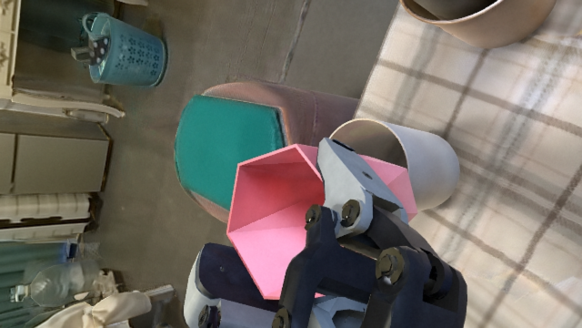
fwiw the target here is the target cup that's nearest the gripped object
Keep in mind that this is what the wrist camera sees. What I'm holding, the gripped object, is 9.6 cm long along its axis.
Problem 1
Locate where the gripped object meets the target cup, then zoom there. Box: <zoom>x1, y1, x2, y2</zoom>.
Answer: <zoom>190, 28, 490, 328</zoom>
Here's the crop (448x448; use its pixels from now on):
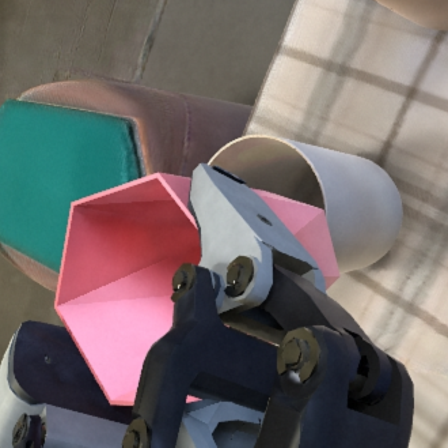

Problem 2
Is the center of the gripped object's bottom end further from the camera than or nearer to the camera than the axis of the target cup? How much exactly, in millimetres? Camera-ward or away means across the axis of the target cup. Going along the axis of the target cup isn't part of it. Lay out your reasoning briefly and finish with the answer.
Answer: Leading end at (278, 252), target cup at (253, 212)
Gap along the axis ≈ 4.8 mm
Pushed straight in, it lands at (284, 251)
Its miss has a component of 29.3 px nearer to the camera
Scale that way ≈ 1.92 px/mm
Offset = 29.3 / 1.92 = 15.3 mm
Answer: nearer, 15.3 mm

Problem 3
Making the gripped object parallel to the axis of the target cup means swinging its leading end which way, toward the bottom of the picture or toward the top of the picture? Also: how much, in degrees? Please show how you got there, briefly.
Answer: Leading end at (278, 252)
50 mm back along its center line: (218, 270)
If it were straight, that would be at (207, 258)
The difference has a component of 11.1 px toward the bottom of the picture
At about 2.78 px/mm, that's 11.1 / 2.78 = 4.0 mm
Its back end leans asin(4.0 / 50) = 5° that way, so its leading end points toward the top of the picture
Answer: down, 5 degrees

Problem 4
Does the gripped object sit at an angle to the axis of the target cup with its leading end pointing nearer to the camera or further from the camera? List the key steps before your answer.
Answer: Leading end at (278, 252)
50 mm back along its center line: (218, 270)
If it were straight, that would be at (207, 258)
The difference has a component of 9.2 px nearer to the camera
At about 2.2 px/mm, that's 9.2 / 2.2 = 4.2 mm
Its back end leans asin(4.2 / 50) = 5° that way, so its leading end points further from the camera
Answer: further
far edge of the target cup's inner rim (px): (194, 217)
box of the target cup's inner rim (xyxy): [195, 136, 325, 289]
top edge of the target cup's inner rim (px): (249, 137)
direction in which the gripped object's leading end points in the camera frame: [0.63, -0.05, 0.77]
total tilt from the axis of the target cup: 7 degrees
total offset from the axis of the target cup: 23.6 mm
